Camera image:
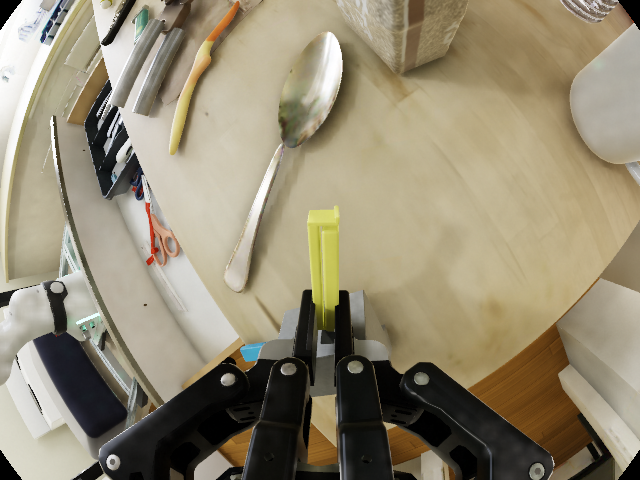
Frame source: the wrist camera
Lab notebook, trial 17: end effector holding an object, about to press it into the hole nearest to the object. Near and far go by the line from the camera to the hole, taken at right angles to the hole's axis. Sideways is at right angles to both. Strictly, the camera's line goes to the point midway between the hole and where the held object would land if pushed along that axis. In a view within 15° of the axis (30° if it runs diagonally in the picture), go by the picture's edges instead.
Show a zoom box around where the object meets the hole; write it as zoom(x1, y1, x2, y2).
zoom(230, 220, 400, 390)
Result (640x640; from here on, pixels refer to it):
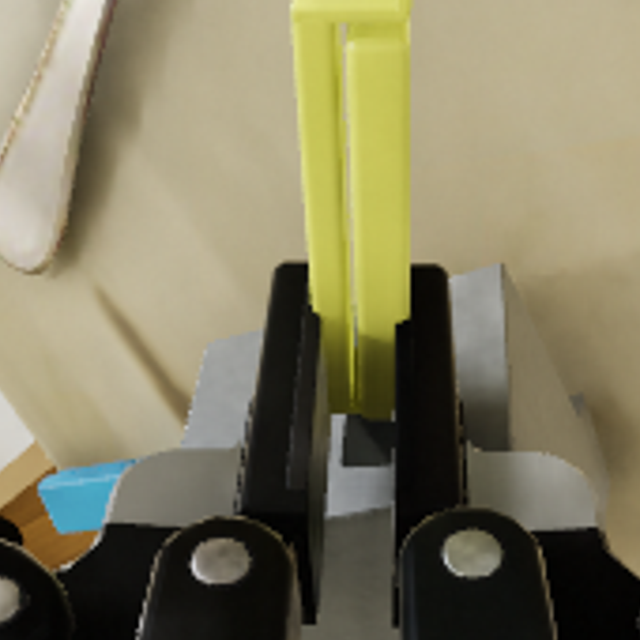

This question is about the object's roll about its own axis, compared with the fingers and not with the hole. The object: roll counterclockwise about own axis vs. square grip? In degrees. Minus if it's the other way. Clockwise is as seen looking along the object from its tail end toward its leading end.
0

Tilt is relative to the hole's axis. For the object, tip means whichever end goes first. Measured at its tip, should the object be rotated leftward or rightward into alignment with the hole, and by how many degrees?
Rightward, 21°

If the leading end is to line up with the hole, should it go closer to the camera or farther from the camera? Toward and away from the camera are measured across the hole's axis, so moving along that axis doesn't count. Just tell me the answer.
Farther

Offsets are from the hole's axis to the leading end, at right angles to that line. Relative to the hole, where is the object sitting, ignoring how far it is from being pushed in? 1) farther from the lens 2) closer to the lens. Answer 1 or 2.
2

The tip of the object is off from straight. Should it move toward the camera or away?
toward

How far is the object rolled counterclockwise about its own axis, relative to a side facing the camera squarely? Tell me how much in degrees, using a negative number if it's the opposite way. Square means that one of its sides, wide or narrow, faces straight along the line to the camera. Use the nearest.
-2
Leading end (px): (364, 390)
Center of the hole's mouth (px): (382, 426)
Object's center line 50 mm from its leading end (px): (352, 25)
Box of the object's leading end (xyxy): [322, 355, 406, 427]
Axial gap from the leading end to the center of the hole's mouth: 9 mm
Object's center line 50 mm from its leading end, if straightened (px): (152, 68)
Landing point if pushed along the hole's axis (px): (394, 432)
